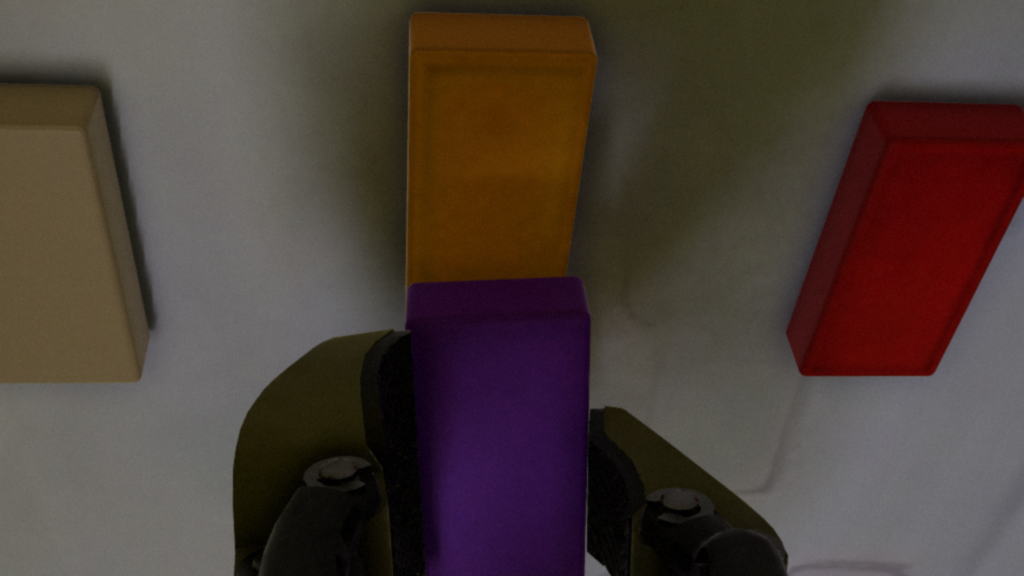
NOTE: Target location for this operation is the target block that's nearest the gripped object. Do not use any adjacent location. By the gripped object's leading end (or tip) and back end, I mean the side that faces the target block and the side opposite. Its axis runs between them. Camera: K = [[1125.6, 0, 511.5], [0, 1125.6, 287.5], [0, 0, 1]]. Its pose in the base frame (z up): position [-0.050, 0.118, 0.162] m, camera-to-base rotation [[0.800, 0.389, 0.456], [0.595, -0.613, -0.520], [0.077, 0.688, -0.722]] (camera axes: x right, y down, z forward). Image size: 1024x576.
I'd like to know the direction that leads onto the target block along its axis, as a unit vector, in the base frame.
[0.00, 0.00, -1.00]
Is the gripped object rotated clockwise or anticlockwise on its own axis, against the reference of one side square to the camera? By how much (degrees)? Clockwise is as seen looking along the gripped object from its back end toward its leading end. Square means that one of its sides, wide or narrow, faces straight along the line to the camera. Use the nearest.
2 degrees clockwise
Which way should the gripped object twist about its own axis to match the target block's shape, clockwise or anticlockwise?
clockwise
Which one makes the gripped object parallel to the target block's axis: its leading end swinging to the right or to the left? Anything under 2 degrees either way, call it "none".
none
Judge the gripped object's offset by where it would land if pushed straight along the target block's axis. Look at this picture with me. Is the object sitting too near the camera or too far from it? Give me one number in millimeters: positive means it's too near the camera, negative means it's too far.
-19 mm
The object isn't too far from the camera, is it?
Yes, it is.
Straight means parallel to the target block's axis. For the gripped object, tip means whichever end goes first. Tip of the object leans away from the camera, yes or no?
Yes
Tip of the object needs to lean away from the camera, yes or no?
No
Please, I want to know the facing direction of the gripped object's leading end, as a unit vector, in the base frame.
[0.15, -0.16, -0.98]
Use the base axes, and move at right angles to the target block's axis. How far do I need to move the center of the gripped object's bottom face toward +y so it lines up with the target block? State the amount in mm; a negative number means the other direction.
+15
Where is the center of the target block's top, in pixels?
(488, 269)
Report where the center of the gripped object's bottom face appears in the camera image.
(498, 420)
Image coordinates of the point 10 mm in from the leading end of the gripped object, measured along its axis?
(501, 456)
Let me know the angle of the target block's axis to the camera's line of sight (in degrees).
43
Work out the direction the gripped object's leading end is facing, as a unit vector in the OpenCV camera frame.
[-0.06, -0.51, 0.86]
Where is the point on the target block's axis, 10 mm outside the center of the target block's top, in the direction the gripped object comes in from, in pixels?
(491, 308)
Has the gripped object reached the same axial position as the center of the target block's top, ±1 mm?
no
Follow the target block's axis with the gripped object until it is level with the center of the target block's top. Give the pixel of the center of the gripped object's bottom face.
(491, 342)
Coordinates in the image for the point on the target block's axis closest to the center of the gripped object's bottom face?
(495, 347)
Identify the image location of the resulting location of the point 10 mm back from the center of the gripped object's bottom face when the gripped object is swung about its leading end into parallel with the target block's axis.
(502, 465)
